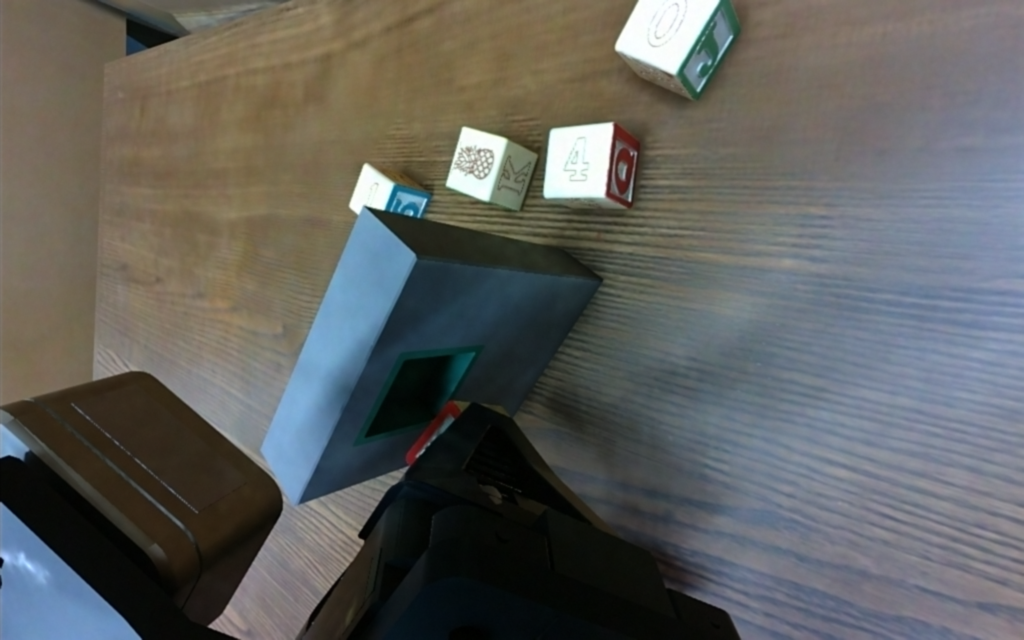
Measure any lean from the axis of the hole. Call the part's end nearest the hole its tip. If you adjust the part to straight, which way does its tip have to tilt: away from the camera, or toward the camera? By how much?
Toward the camera, 6 degrees

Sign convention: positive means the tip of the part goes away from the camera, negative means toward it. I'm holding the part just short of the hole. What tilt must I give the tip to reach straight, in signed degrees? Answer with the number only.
-6

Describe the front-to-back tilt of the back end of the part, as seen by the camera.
Leaning toward the camera

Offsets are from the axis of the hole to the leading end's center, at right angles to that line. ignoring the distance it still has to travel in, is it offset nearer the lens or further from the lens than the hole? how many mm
further from the lens, 16.5 mm

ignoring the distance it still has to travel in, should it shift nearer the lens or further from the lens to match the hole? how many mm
nearer the lens, 16.5 mm

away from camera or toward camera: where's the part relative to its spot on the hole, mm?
away from camera, 16.5 mm

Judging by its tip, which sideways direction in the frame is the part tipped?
Right

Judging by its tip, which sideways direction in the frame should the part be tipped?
Left

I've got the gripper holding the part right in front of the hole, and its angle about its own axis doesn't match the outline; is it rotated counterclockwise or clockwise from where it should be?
It's rotated 10° clockwise from where it should be.
